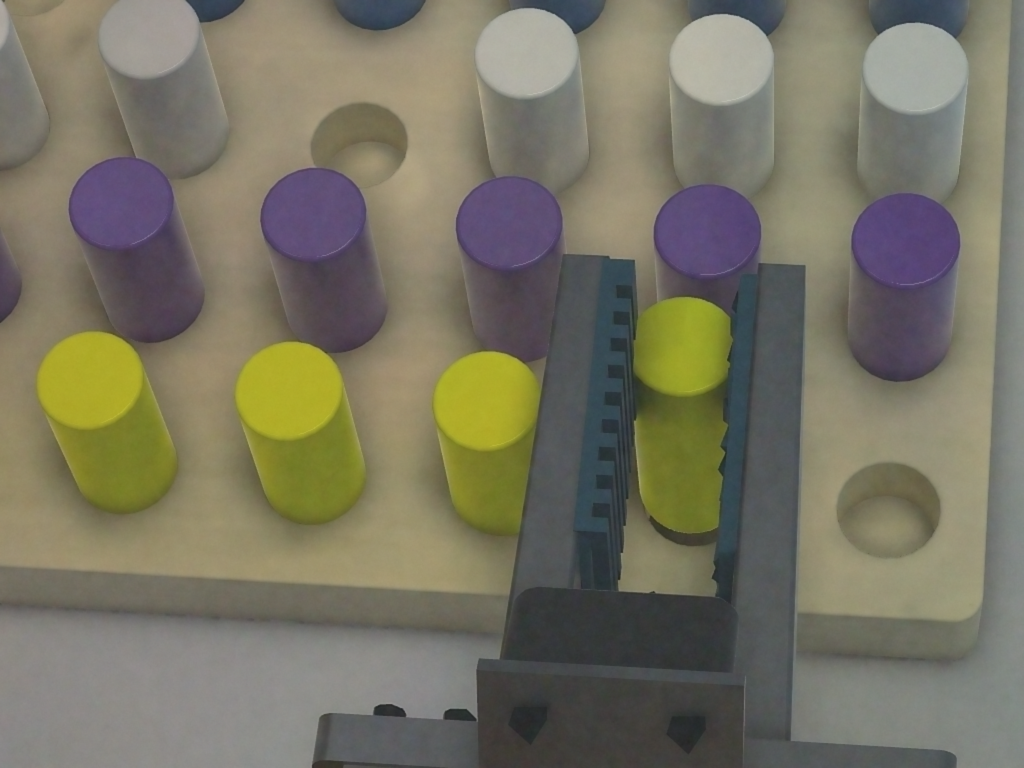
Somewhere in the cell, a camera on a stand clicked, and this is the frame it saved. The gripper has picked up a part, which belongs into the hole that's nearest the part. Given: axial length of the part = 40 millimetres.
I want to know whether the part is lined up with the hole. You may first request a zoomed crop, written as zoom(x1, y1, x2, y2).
zoom(530, 280, 850, 600)
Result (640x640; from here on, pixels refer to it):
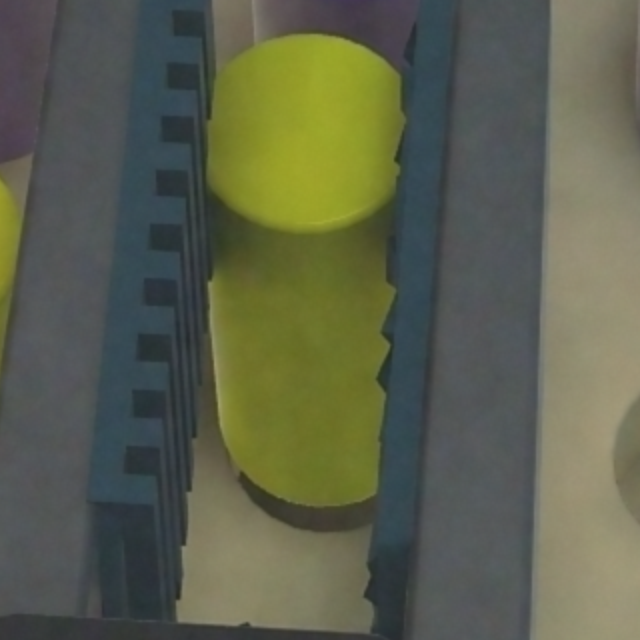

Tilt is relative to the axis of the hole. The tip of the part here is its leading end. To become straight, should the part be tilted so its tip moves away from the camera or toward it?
It should be tilted so its tip moves away from the camera.

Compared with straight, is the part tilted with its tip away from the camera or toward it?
It's tilted with its tip toward the camera.

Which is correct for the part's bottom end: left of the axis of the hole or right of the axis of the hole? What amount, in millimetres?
Left, 0.2 mm

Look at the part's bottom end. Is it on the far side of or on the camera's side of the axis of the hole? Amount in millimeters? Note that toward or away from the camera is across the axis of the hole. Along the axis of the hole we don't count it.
Far side, 0.4 mm

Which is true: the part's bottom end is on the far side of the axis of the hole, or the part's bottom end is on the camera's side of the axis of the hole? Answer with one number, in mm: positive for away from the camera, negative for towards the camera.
0.4
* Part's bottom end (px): [325, 414]
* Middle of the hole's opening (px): [329, 436]
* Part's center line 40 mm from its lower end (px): [306, 131]
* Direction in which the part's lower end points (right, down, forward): [0.07, 0.47, 0.88]
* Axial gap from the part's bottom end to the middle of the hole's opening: 2.7 mm
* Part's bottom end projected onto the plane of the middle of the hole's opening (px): [326, 430]
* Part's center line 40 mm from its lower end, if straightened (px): [311, 164]
